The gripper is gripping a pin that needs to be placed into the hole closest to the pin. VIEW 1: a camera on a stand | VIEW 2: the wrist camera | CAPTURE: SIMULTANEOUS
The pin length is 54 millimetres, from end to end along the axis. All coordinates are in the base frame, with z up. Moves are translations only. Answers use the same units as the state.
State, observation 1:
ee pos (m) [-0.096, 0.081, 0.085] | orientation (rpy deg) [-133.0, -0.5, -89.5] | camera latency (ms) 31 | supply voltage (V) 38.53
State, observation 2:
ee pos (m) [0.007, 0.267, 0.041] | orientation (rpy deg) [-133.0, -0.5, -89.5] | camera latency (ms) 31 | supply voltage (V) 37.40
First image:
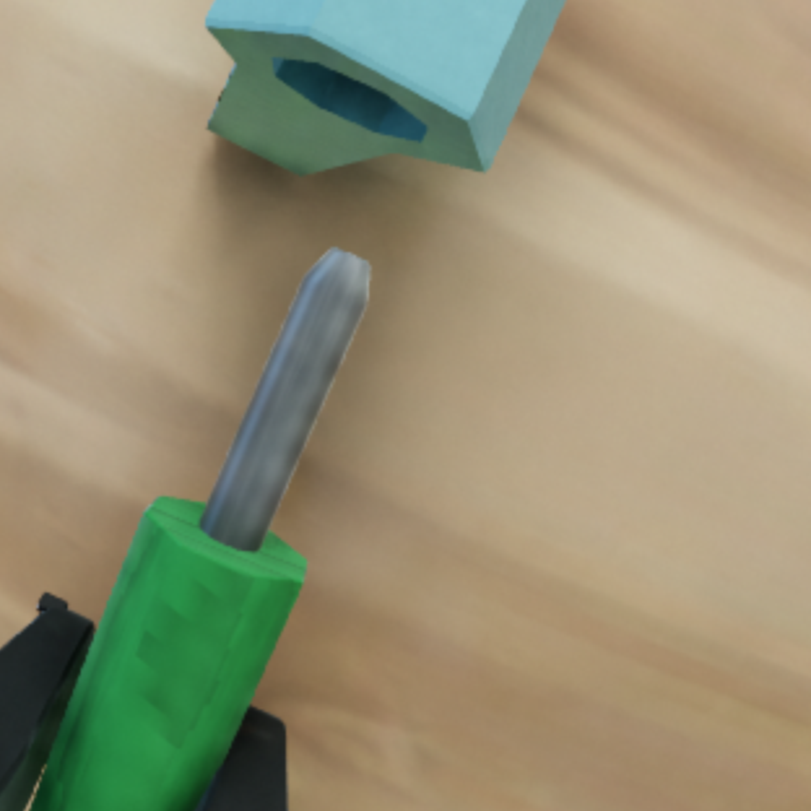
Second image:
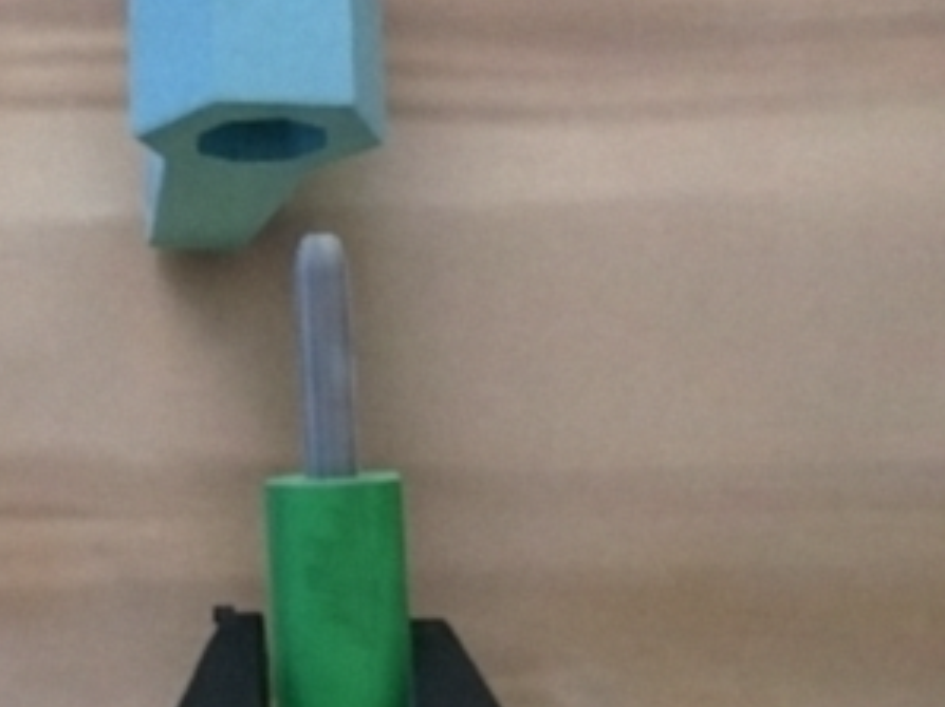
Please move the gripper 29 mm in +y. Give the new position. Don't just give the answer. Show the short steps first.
Now at [0.007, 0.267, 0.041]
Move by [0.000, 0.029, 0.000]
x: 0.007 + 0.000 = 0.007
y: 0.267 + 0.029 = 0.296
z: 0.041 + 0.000 = 0.041
So: [0.007, 0.296, 0.041]
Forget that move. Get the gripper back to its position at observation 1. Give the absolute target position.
[-0.096, 0.081, 0.085]
